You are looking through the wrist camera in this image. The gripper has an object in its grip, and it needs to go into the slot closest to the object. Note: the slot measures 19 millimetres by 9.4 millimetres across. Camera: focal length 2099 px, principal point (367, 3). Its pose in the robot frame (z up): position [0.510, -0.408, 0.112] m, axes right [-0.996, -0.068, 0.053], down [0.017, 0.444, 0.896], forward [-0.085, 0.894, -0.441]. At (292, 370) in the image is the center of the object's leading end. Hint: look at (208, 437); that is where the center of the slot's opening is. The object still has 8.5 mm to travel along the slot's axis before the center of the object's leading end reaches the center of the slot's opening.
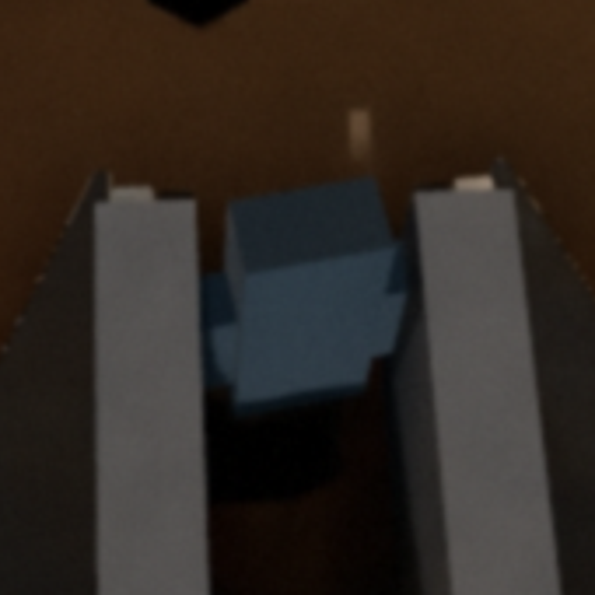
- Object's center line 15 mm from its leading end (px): (302, 280)
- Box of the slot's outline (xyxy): [74, 371, 341, 506]
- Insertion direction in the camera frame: [-0.07, 0.44, 0.89]
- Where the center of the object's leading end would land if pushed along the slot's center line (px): (287, 404)
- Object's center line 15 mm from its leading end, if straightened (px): (300, 301)
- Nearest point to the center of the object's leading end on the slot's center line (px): (208, 405)
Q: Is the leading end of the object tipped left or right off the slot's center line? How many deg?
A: 0°
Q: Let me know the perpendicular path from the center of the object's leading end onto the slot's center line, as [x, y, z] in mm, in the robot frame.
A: [5.8, 0.0, 2.3]
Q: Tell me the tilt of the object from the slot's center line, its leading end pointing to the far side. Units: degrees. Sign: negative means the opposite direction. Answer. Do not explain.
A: -5
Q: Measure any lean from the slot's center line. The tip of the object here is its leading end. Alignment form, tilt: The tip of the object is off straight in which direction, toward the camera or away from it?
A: The tip is off straight by 5° toward the camera.
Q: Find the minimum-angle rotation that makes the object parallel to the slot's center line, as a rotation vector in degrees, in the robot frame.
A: [-5, 0, 1]
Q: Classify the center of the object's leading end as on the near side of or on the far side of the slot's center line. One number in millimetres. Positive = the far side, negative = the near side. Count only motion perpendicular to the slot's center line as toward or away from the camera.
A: +2.8
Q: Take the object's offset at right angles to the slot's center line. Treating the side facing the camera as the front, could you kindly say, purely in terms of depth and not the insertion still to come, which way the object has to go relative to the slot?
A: Toward the front
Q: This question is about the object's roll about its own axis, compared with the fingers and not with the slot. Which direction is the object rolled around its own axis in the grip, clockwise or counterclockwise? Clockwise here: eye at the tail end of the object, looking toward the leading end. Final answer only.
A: Counterclockwise
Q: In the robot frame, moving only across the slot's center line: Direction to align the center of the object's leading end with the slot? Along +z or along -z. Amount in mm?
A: 2.3 mm +z
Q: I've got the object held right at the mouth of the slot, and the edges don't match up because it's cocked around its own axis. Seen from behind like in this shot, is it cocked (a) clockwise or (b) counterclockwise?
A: b
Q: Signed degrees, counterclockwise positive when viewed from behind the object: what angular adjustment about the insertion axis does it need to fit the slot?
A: -10
